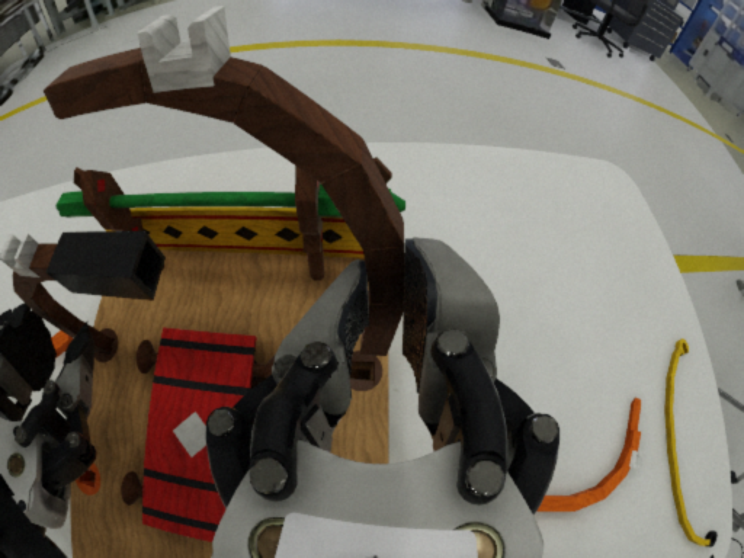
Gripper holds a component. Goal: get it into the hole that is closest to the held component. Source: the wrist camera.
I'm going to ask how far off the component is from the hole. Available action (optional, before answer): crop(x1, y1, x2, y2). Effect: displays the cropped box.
crop(280, 280, 430, 430)
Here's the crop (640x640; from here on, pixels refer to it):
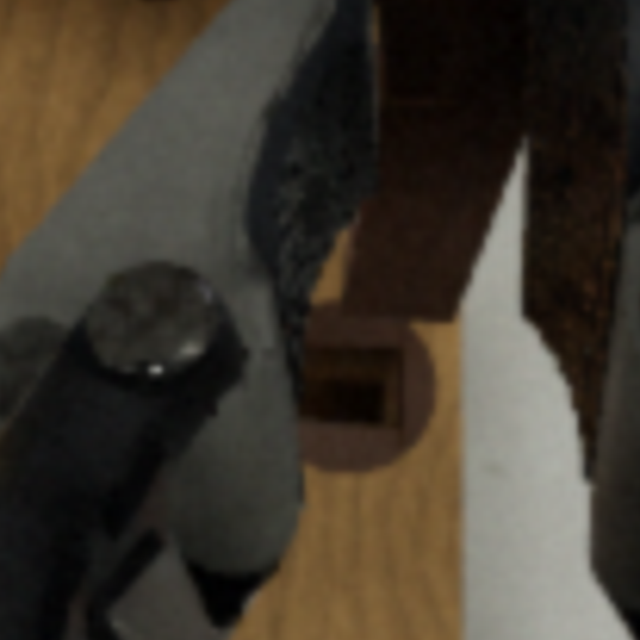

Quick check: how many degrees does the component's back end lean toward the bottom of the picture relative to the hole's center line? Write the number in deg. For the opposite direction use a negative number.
-5

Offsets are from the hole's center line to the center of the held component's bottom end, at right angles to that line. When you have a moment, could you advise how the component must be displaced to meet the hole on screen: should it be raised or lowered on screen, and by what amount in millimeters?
Lowered, 6.5 mm

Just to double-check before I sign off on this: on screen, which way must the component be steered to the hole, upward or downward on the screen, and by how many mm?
Downward, 6.5 mm

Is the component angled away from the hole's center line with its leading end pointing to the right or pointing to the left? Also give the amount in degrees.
0°

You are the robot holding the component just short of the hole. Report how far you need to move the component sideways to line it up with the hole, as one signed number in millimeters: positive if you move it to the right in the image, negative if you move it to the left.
-4.7 mm

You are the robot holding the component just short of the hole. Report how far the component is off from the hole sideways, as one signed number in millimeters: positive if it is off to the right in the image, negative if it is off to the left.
+4.7 mm
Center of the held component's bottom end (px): (396, 291)
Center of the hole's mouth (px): (347, 385)
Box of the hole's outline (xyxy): [294, 346, 399, 425]
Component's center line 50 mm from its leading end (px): (439, 127)
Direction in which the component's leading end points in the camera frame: [-0.09, 0.52, 0.85]
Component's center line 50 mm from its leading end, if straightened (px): (440, 164)
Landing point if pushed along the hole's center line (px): (377, 345)
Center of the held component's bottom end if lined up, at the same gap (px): (361, 337)
